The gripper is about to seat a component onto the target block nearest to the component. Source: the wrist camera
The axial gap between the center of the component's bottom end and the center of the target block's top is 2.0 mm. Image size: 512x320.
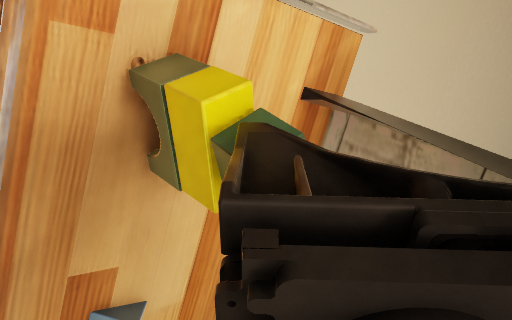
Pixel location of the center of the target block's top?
(234, 150)
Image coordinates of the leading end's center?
(240, 146)
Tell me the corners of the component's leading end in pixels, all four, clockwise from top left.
(208, 137), (260, 105), (268, 153), (221, 184)
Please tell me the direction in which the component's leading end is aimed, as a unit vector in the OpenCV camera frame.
[-0.63, -0.46, 0.63]
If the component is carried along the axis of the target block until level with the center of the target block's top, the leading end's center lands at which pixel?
(237, 144)
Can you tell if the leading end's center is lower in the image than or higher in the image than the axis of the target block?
Higher
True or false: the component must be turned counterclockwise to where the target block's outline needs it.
False
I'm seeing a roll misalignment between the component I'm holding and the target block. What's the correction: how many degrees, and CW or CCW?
10.2° CW
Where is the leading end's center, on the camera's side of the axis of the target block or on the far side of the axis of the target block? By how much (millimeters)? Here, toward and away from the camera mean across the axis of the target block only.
0.4 mm to the far side
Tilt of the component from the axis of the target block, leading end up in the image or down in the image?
Up
